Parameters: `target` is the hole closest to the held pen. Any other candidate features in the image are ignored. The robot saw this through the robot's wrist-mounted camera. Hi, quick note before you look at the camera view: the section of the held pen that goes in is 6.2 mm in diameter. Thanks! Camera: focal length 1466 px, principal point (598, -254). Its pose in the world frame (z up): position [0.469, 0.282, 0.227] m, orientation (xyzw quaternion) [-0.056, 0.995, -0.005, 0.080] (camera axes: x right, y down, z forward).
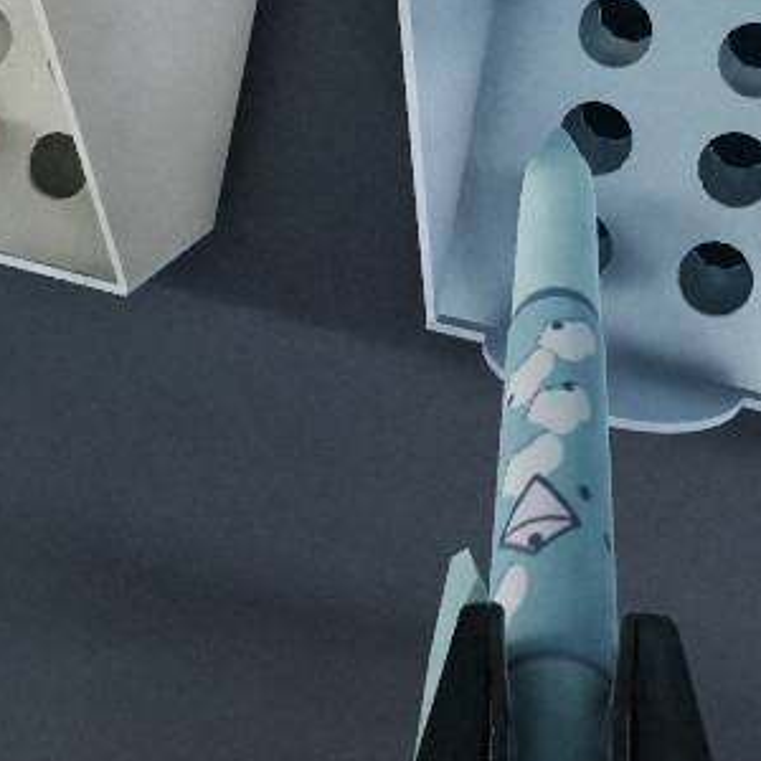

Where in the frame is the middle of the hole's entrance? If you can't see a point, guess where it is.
(595, 138)

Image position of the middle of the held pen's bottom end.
(558, 134)

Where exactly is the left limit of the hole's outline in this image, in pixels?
(558, 137)

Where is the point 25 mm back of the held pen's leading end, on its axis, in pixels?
(557, 218)

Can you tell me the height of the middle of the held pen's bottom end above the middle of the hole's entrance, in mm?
11

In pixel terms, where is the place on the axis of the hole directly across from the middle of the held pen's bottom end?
(583, 156)

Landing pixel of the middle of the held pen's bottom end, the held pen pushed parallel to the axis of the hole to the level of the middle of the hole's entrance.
(571, 117)

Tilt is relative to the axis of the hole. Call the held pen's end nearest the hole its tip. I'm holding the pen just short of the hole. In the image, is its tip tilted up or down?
Up

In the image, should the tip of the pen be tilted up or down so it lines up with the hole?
down

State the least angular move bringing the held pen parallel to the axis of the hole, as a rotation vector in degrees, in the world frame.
[11, 11, 0]

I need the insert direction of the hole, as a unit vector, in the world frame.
[0.00, 0.00, -1.00]

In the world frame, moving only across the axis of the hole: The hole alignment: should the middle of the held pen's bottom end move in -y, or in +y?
+y

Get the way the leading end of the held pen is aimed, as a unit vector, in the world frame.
[0.20, -0.18, -0.96]

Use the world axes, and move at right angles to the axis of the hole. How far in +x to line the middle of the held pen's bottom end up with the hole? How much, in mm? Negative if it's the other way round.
-4

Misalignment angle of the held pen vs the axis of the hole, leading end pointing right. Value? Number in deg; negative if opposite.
-10
